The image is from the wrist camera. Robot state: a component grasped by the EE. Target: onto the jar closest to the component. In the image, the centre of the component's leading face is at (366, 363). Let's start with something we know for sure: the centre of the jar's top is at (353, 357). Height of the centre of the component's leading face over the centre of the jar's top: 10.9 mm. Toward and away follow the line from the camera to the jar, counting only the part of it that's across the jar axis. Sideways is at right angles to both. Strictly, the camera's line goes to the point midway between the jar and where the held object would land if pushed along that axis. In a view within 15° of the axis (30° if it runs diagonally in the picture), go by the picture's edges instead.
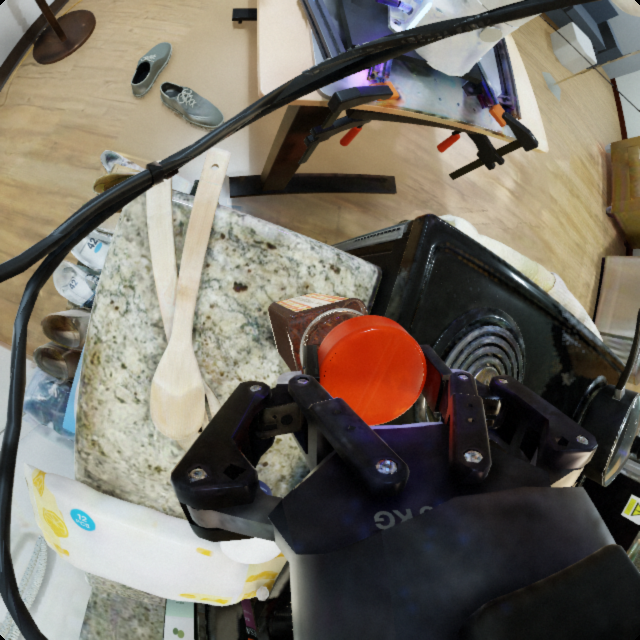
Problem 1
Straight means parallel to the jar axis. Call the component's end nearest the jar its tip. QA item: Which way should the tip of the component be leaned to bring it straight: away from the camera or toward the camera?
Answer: The tip should be leaned 7° toward the camera.
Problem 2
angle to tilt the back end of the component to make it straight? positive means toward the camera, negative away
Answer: -7°
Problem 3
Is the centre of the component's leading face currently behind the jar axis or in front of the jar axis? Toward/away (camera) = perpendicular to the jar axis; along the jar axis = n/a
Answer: behind
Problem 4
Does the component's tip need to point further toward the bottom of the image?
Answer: Yes
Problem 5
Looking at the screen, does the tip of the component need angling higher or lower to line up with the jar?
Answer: Lower
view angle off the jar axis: 27°
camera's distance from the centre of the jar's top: 18.0 cm
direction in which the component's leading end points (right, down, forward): [-0.06, -0.26, 0.96]
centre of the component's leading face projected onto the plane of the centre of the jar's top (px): (358, 358)
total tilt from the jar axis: 15°
